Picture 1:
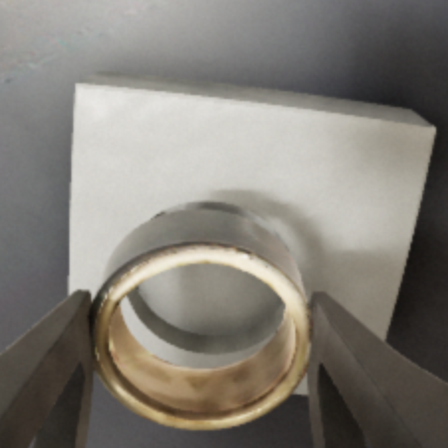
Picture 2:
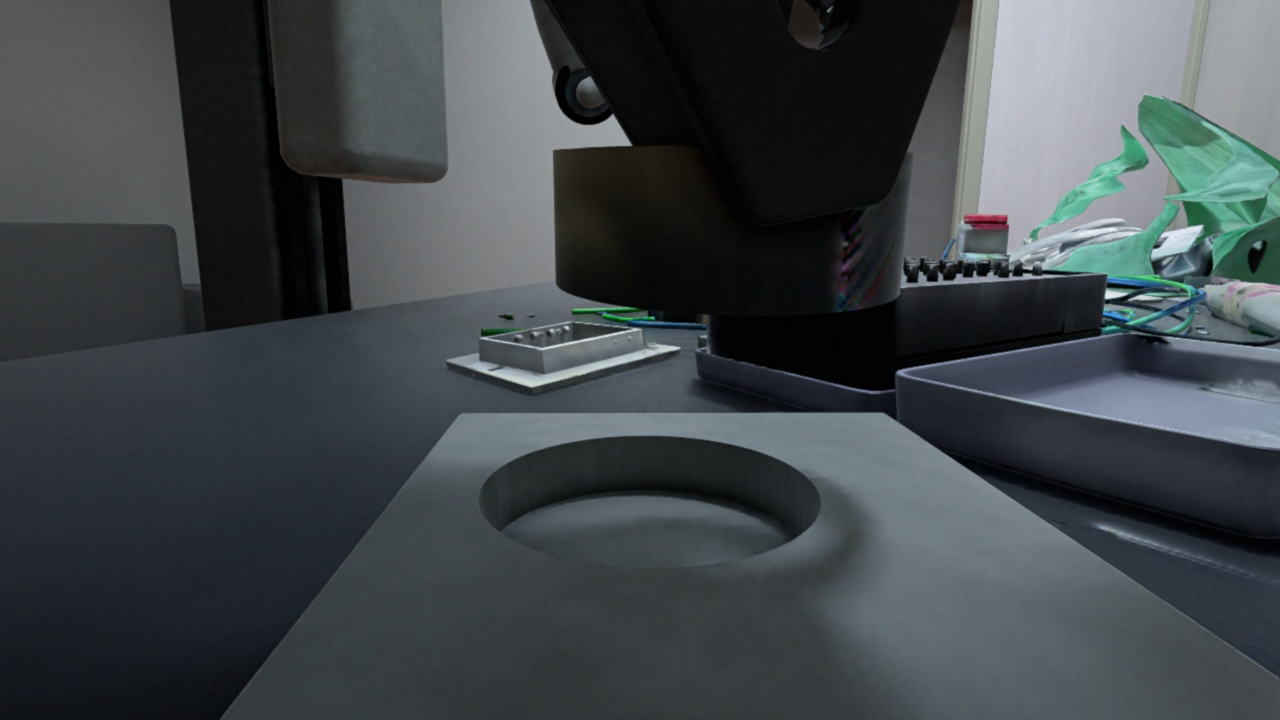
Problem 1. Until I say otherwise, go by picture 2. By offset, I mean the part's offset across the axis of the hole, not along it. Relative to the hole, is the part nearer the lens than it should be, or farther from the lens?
Farther

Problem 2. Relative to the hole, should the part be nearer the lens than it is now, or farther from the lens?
Nearer

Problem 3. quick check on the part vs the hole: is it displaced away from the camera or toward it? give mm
away from the camera, 2 mm

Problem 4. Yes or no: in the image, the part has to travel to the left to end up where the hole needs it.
Yes

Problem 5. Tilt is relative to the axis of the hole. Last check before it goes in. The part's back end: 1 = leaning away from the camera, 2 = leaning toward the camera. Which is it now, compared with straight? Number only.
2

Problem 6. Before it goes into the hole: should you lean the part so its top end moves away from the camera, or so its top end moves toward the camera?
away
